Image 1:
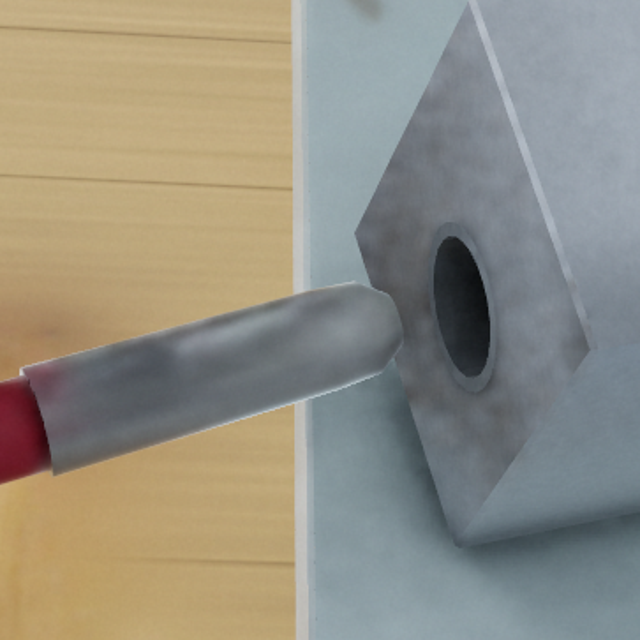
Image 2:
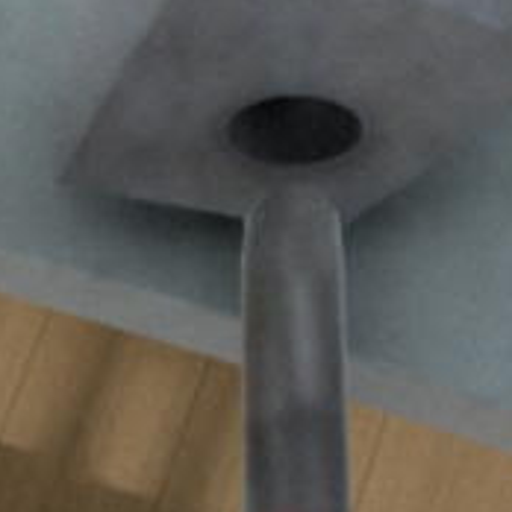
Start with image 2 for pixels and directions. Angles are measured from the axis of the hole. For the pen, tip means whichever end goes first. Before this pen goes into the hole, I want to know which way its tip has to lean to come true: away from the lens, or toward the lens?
Away from the lens
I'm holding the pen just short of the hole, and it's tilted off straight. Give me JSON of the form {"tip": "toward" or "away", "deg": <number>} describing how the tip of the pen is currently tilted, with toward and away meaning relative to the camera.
{"tip": "toward", "deg": 8}
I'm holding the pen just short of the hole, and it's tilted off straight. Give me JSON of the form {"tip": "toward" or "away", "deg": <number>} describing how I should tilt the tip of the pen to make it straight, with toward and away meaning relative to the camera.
{"tip": "away", "deg": 8}
